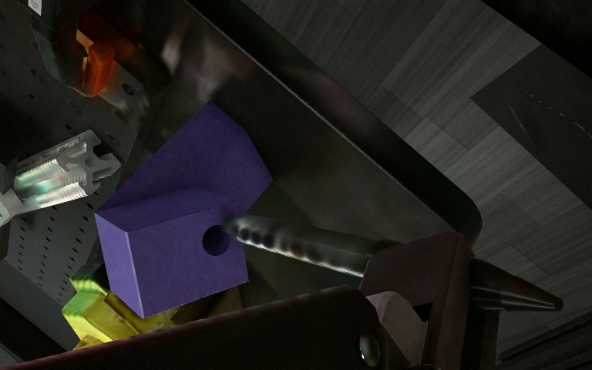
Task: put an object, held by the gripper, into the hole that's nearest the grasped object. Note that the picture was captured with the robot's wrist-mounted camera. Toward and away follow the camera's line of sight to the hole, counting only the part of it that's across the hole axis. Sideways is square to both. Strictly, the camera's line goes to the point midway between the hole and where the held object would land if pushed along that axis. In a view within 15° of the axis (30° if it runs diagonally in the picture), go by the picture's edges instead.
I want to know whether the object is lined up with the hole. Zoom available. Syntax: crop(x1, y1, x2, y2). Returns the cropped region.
crop(180, 170, 280, 270)
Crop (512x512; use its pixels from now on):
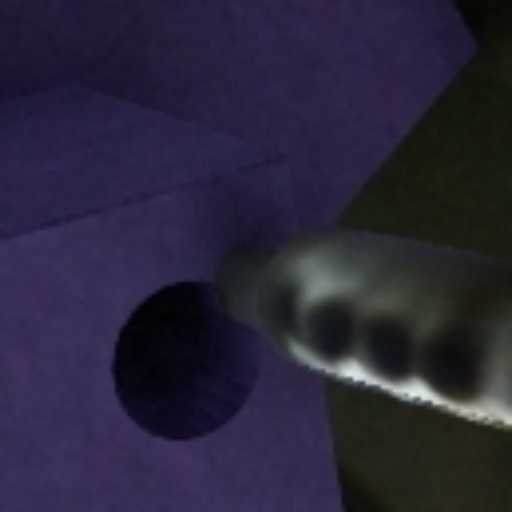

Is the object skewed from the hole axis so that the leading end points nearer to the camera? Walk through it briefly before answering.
If it were straight, the object would be seen about 29° from end-on
It's seen about 23° from end-on
Its back end leans 29 - 23 = 6° nearer to the camera, so its leading end points further from the camera
So: No

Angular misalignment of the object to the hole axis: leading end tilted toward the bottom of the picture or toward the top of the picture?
Down

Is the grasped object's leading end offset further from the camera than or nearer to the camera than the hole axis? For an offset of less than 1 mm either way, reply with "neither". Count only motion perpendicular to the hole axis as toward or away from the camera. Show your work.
Leading end at (253, 282), hole at (187, 360)
Gap along the axis ≈ 1.6 mm
Pushed straight in, it lands at (243, 278)
Its miss has a component of 16.2 px further from the camera
Scale that way ≈ 12.38 px/mm
Offset = 16.2 / 12.38 = 1.3 mm
So: Further

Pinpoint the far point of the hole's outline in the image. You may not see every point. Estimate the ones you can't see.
(253, 389)

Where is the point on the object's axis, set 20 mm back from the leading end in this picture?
(369, 310)

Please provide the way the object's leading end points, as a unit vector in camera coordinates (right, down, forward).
[-0.47, -0.04, 0.88]

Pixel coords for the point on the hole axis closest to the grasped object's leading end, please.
(197, 365)
